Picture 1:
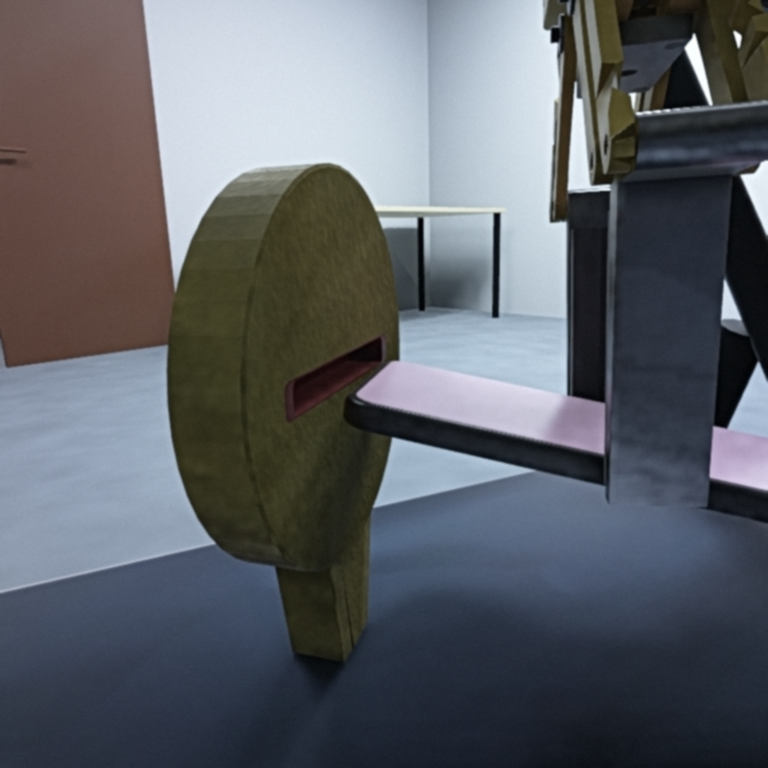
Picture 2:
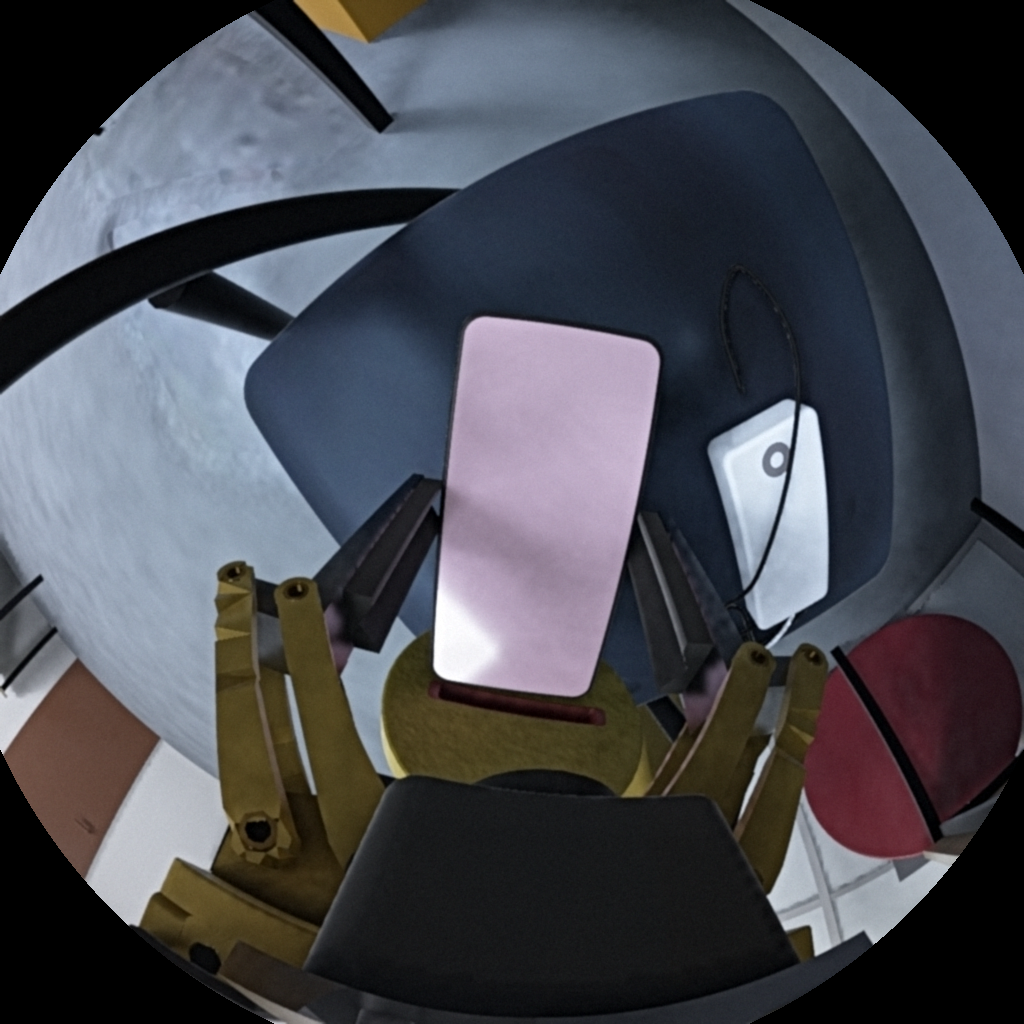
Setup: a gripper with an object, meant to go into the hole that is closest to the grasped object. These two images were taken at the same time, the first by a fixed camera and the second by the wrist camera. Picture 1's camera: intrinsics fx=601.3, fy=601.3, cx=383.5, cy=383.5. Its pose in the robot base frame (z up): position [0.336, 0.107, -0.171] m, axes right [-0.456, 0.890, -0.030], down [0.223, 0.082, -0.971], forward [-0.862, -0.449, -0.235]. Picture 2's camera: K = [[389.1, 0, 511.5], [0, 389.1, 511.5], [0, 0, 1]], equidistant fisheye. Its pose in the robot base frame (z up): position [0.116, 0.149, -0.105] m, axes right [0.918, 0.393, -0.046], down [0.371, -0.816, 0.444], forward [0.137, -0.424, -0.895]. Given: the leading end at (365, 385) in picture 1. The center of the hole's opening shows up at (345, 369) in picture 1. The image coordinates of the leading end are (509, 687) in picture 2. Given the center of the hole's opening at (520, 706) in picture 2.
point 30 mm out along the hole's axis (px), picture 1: (437, 373)
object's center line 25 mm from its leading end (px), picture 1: (439, 401)
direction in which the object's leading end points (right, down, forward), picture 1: [-0.97, -0.21, 0.14]
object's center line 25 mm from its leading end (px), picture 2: (517, 644)
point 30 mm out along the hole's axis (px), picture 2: (539, 666)
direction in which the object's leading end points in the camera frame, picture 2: [-0.13, 0.96, 0.26]
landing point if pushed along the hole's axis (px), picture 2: (507, 692)
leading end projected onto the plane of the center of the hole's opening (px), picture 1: (353, 385)
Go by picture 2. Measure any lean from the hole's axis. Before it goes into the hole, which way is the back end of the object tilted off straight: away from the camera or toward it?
The back end is tilted 9° away from the camera.
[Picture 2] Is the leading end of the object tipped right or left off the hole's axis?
right
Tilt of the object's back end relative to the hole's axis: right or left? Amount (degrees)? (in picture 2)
10° left
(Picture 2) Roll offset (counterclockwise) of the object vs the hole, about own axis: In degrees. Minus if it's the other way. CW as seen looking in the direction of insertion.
-3
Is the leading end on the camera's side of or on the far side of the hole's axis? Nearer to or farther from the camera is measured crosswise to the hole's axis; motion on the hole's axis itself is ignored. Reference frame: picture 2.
far side
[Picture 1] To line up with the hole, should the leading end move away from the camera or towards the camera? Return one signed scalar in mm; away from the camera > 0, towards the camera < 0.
-7.7
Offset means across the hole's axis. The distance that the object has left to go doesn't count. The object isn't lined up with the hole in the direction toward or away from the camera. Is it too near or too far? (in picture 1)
Too far
